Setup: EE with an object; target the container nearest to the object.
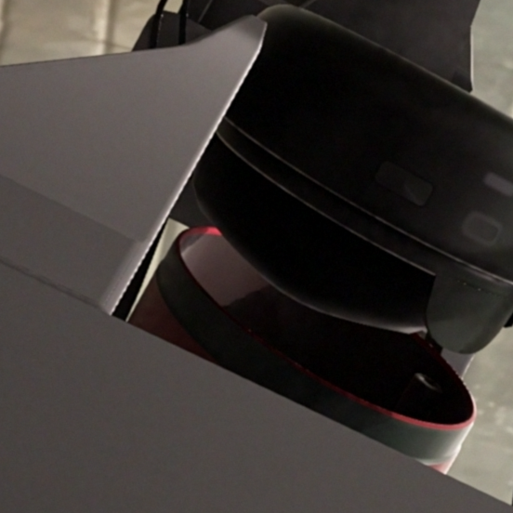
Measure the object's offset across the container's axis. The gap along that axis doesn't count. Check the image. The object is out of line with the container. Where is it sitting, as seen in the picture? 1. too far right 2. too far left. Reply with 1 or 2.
2

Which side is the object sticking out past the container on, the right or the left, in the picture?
left

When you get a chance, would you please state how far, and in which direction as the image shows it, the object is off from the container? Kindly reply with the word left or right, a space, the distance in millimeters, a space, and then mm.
left 8.0 mm

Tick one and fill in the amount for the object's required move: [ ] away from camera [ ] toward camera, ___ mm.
Away from camera, 10.9 mm

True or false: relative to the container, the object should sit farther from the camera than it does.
True

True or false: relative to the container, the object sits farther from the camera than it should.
False
